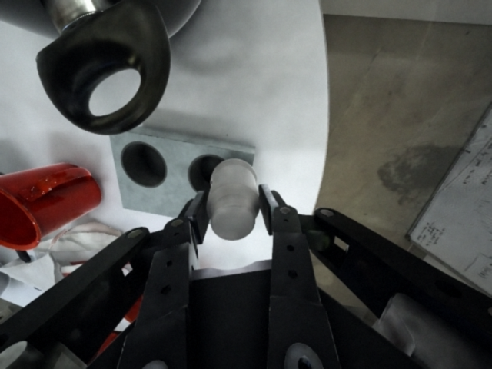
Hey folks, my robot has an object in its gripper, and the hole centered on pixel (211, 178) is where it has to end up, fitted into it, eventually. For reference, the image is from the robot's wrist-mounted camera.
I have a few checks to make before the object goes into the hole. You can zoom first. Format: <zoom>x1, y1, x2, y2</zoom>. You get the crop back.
<zoom>170, 90, 340, 260</zoom>
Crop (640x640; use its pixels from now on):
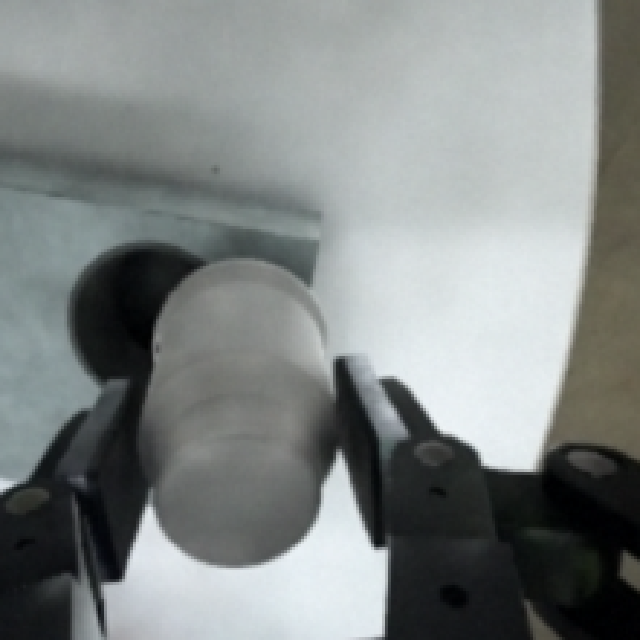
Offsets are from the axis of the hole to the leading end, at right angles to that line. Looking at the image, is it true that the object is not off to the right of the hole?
No
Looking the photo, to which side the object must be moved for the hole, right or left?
Left
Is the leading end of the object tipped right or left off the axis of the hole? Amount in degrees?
9° left
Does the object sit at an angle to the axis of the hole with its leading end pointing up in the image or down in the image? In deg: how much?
0°
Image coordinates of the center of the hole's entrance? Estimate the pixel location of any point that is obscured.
(155, 332)
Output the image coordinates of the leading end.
(242, 341)
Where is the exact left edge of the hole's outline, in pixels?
(74, 330)
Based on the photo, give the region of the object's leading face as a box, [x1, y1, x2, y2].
[156, 257, 325, 416]
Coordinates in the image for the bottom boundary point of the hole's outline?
(162, 406)
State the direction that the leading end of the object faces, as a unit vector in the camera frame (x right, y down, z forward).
[-0.08, -0.39, 0.92]
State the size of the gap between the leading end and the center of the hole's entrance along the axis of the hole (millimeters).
5.3
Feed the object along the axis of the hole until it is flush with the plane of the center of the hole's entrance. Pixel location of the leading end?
(245, 334)
